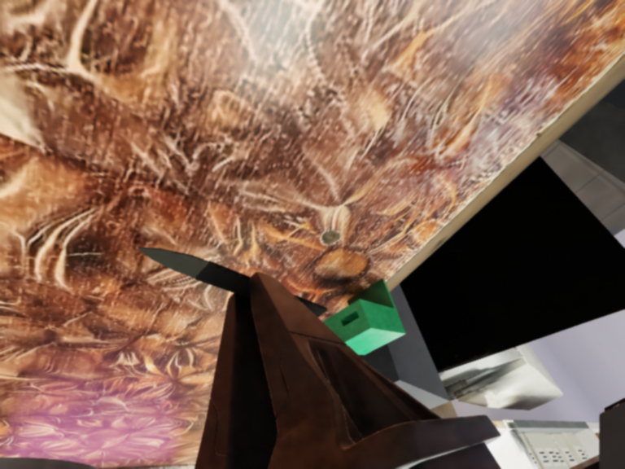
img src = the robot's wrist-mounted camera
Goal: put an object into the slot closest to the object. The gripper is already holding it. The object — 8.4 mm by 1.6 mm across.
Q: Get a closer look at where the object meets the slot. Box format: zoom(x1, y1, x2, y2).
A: zoom(290, 270, 390, 370)
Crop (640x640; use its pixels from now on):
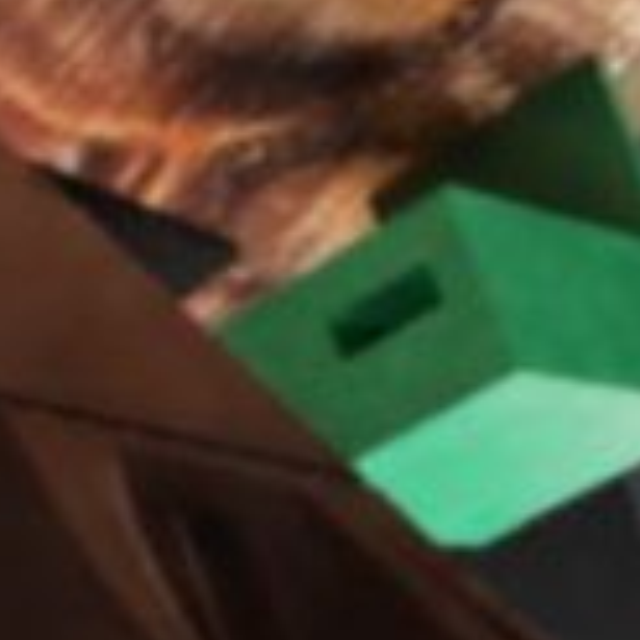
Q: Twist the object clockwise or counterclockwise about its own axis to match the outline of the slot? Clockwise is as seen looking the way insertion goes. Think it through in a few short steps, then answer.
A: Across its leading end, its midline runs from [155, 317] to [240, 247]
Matched to the slot, that would run from [153, 310] to [243, 254]
So it's rolled about 8° counterclockwise
=> clockwise
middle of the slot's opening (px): [384, 311]
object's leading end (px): [197, 282]
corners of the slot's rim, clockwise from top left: [326, 320], [427, 259], [444, 303], [341, 363]
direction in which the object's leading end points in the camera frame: [0.65, 0.40, 0.64]
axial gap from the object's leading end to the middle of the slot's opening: 25.4 mm
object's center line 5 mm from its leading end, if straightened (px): [151, 274]
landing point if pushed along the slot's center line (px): [399, 319]
